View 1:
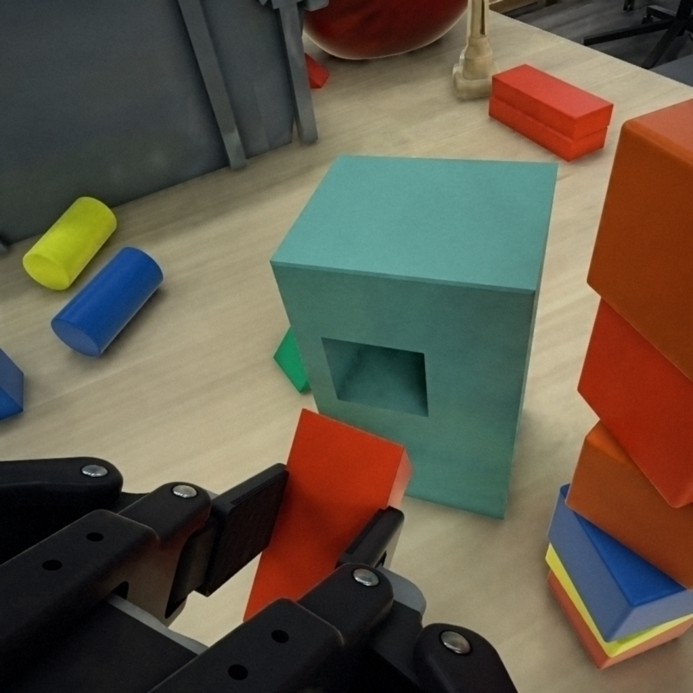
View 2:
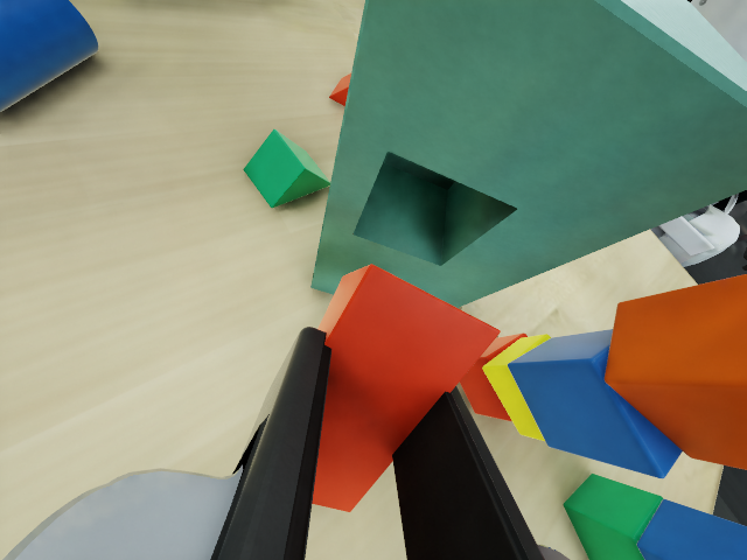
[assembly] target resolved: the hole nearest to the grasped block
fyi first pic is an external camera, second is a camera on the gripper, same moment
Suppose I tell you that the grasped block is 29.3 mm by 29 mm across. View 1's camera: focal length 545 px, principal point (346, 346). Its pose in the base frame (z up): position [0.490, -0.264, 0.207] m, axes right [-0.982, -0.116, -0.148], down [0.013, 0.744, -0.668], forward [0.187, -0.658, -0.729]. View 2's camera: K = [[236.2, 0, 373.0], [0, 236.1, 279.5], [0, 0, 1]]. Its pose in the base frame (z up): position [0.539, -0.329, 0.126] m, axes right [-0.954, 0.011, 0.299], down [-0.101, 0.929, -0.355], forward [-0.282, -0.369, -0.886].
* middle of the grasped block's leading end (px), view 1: (360, 440)
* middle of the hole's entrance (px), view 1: (376, 378)
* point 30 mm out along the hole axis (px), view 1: (343, 464)
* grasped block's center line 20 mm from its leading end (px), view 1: (332, 507)
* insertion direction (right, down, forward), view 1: [0.33, -0.73, 0.60]
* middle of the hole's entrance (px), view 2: (421, 223)
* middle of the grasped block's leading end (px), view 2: (407, 297)
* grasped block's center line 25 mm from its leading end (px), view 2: (365, 400)
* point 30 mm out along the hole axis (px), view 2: (404, 338)
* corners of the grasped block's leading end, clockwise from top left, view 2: (343, 275), (371, 262), (502, 330), (427, 316)
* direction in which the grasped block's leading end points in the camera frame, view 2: [0.40, -0.90, 0.17]
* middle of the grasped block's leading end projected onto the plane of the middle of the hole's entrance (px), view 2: (417, 232)
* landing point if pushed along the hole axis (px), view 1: (380, 386)

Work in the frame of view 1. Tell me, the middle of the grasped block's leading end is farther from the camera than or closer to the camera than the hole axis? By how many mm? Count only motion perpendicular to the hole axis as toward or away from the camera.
3.3 mm farther

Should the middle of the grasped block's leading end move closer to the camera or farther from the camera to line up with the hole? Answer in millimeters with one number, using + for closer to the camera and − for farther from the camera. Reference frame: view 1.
3.3

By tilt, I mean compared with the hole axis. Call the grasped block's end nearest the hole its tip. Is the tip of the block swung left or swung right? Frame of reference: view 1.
It's swung right.

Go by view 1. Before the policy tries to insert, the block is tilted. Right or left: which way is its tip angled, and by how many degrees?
Right, 2.2 degrees

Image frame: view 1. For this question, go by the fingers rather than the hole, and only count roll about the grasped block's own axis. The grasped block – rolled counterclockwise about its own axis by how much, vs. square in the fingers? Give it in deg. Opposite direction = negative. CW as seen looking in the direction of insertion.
1.0

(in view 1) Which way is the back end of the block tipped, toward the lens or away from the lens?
Away from the lens

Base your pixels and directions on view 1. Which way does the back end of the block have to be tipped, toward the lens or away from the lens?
Toward the lens

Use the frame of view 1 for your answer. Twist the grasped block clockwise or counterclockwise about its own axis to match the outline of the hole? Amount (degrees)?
5.0 deg counterclockwise
